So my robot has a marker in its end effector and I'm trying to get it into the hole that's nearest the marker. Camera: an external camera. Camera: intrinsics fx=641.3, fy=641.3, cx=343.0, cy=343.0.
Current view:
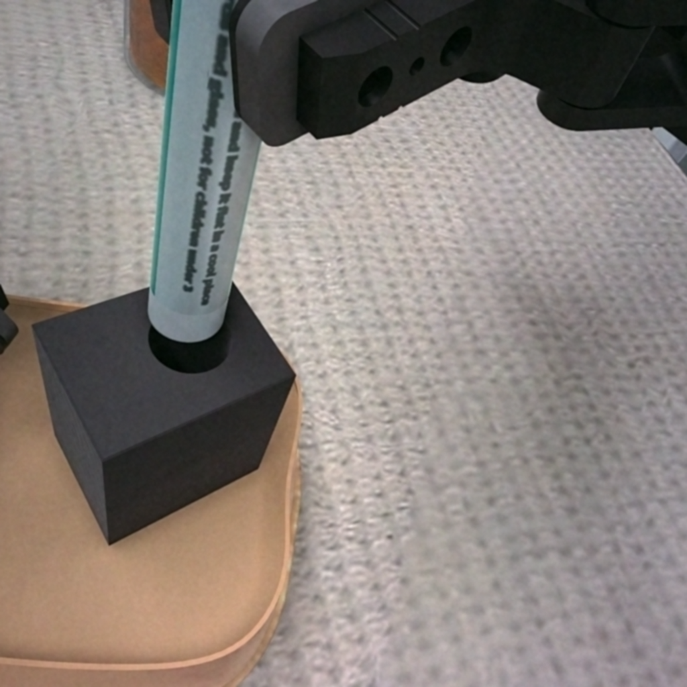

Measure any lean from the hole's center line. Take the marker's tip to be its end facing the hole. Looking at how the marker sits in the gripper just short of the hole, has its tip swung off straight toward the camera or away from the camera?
Its tip has swung 3° toward the camera.

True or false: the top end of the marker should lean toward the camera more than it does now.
True

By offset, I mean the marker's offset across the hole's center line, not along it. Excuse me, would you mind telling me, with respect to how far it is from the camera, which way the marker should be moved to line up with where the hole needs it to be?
Nearer the camera

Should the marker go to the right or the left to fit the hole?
It should go to the right.

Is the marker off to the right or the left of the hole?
It's off to the left.
